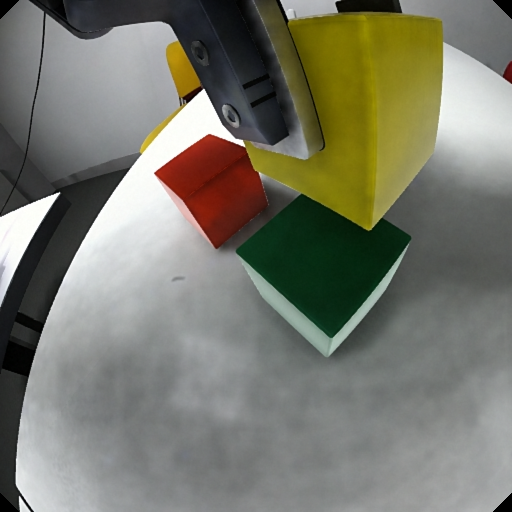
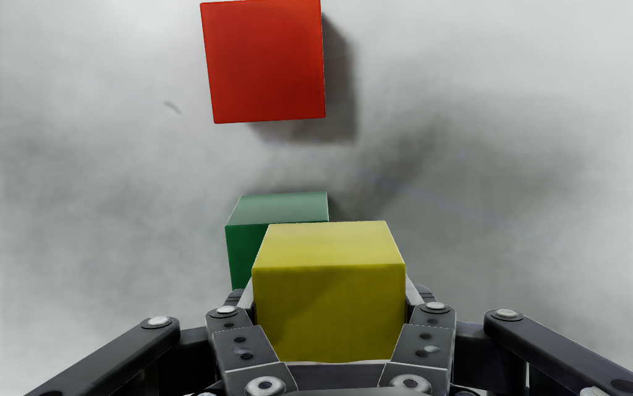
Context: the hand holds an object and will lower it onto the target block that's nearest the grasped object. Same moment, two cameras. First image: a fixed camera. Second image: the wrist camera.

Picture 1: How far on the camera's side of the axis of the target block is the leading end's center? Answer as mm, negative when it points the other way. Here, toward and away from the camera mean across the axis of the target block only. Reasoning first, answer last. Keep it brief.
Picture 1: leading end at (347, 157), target block at (324, 242)
Picture 2: leading end at (328, 276), target block at (280, 271)
Let g be the gap along the axis, d the offset away from picture 1's camera, and s the offset to the right in picture 1
s ≈ 7.9 mm
In picture 1 it looks 30.2 mm out along the axis: 0.56 g + 0.82 d - 0.07 s = 30.2
In picture 2 it looks -1.1 mm out along the axis: 0.45 g - 0.67 d + 0.59 s = -1.1
Solving: g = 21.3 mm, d = 22.9 mm
Final answer: -22.9
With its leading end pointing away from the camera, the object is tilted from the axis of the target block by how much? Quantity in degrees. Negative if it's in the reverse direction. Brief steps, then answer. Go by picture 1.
Leading end at (347, 157)
30 mm back along its center line: (338, 76)
If it were straight, that would be at (344, 76)
The difference has a component of 0.9 px farther from the camera
At about 0.96 px/mm, that's 0.9 / 0.96 = 0.9 mm
Its back end leans asin(0.9 / 30) = 2° that way, so its leading end points closer to the camera
Final answer: -2
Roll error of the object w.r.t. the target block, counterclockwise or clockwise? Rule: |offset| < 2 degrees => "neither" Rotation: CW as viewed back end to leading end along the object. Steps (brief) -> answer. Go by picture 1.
Across its leading end, its midline runs from (297, 140) to (409, 184)
Matched to the target block, that would run from (297, 140) to (410, 184)
So it's rolled about 1° clockwise
Final answer: neither
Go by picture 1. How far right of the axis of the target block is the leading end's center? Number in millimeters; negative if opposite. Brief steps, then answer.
Leading end at (347, 157), target block at (324, 242)
Gap along the axis ≈ 21.1 mm
Pushed straight on, it lands at (346, 198)
Its miss has a component of 20.0 px right
Scale that way ≈ 2.53 px/mm
Offset = 20.0 / 2.53 = 7.9 mm
Final answer: 7.9
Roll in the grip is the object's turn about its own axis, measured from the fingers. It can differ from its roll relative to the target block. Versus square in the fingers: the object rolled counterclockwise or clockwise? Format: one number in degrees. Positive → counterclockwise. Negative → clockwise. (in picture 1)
0
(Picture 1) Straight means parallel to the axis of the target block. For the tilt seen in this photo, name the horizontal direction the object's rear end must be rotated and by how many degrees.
Right, 3°
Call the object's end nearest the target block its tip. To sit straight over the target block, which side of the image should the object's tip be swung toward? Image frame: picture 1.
Left
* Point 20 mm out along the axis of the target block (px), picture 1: (323, 204)
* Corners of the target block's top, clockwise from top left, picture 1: (233, 250), (316, 179), (413, 236), (331, 339)
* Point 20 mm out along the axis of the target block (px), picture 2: (277, 291)
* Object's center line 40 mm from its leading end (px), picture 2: (330, 322)
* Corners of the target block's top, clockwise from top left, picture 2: (223, 226), (329, 220), (334, 313), (235, 318)
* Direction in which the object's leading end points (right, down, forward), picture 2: [0.01, -0.24, 0.97]
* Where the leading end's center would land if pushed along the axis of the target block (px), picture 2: (327, 255)
